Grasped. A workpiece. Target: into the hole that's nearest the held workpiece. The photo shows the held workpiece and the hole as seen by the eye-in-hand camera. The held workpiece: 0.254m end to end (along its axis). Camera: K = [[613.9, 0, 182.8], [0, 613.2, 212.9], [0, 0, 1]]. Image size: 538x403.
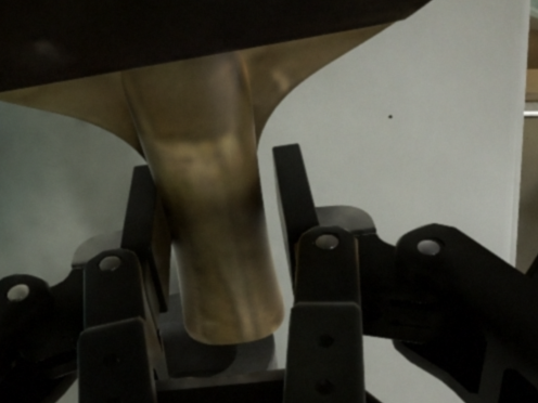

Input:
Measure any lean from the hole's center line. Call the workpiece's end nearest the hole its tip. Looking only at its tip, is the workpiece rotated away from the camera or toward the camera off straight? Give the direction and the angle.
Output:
Away from the camera, 13°

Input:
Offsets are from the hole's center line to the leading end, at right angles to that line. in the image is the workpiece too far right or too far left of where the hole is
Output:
too far right

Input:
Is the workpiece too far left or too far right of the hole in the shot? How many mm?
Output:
Right, 18 mm

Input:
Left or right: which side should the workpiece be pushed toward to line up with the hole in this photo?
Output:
left
